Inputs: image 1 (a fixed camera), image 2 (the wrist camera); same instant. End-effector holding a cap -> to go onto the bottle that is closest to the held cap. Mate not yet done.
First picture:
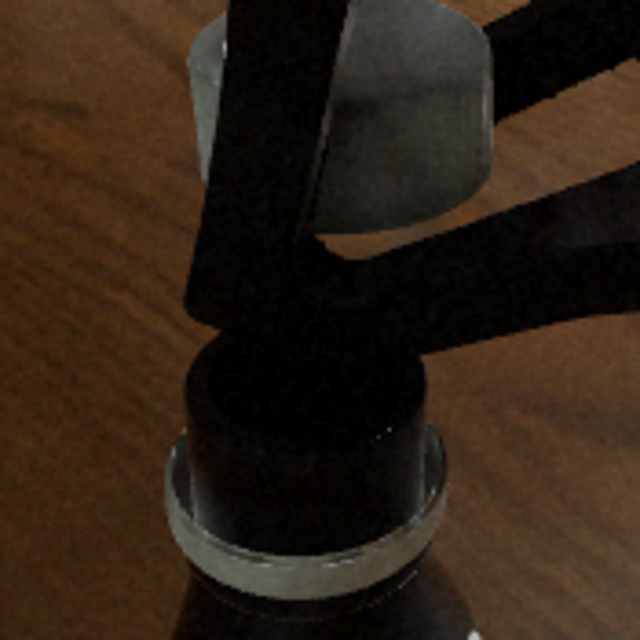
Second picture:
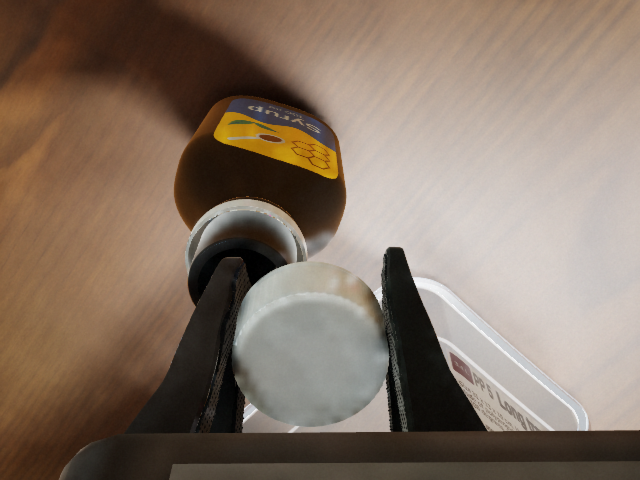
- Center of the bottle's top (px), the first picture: (307, 375)
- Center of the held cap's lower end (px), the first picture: (350, 160)
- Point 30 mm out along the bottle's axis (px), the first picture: (301, 120)
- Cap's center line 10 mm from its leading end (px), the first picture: (344, 74)
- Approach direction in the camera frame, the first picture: [-0.12, 0.81, 0.57]
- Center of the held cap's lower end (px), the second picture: (310, 328)
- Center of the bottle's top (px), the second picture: (240, 287)
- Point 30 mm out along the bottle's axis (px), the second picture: (224, 364)
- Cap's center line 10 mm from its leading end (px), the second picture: (310, 353)
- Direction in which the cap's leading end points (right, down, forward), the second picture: [-0.02, -0.36, 0.93]
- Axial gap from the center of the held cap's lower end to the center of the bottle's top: 16.8 mm
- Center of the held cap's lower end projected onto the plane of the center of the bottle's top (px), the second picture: (311, 289)
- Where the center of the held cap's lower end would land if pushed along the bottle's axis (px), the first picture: (350, 288)
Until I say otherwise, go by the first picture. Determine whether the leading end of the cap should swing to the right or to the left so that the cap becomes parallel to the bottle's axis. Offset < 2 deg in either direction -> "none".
Left
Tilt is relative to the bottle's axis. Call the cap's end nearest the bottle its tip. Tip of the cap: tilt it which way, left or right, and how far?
3.6° to the left
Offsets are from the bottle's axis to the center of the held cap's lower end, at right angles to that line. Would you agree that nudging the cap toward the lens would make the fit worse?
No
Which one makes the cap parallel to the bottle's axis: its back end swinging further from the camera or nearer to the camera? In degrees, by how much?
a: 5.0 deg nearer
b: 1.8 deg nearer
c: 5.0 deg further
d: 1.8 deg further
b
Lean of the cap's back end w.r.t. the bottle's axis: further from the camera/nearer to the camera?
Further
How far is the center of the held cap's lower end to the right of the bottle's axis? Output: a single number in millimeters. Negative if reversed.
4.6
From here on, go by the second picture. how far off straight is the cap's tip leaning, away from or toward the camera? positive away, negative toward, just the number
+4.0°
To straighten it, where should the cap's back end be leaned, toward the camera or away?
It should be leaned away from the camera.
